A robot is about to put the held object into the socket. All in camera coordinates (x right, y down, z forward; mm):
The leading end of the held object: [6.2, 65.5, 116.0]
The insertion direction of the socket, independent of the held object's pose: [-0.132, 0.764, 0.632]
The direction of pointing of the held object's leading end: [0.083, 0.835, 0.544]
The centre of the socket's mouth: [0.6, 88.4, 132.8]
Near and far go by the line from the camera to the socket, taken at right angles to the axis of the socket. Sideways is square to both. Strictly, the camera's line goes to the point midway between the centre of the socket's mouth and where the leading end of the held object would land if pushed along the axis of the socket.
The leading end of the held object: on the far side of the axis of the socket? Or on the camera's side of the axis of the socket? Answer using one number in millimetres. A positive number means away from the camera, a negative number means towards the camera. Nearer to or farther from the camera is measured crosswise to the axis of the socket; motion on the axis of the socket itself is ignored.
2.3

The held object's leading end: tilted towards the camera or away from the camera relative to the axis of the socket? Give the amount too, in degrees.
Towards, 1 degree

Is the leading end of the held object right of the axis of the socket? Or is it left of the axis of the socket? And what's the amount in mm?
Right, 0.9 mm

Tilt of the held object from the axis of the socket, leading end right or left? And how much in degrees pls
Right, 14 degrees
